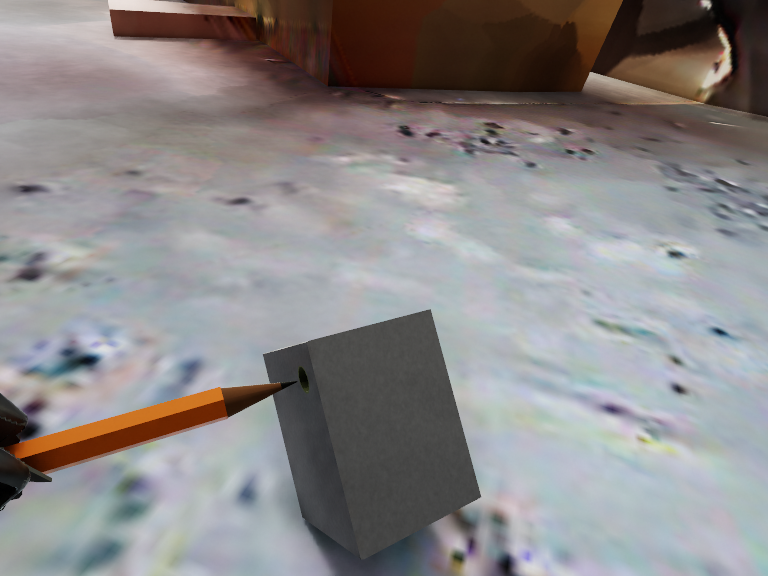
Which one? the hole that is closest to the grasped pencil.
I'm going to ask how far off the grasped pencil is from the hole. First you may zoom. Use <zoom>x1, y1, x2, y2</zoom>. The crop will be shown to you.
<zoom>160, 290, 330, 460</zoom>
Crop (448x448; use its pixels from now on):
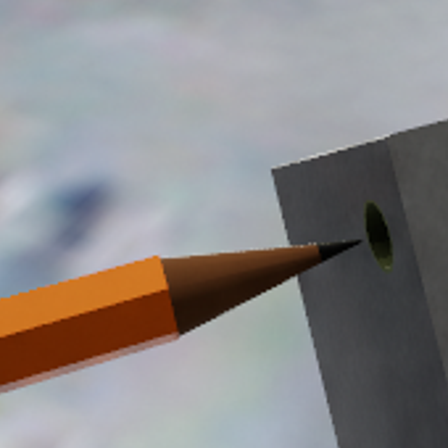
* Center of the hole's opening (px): (378, 235)
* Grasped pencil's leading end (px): (361, 240)
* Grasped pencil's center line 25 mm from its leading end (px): (69, 326)
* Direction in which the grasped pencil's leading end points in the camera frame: [0.90, -0.21, 0.38]
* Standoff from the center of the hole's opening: 0.1 mm
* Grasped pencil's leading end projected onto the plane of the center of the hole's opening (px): (363, 240)

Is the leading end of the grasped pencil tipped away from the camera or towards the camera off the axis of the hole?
Towards

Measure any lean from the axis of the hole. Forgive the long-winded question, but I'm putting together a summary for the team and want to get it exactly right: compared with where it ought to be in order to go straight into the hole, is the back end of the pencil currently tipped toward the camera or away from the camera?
Away

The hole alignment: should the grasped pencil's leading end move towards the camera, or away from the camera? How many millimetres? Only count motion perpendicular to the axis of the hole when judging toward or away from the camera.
Towards, 4.6 mm
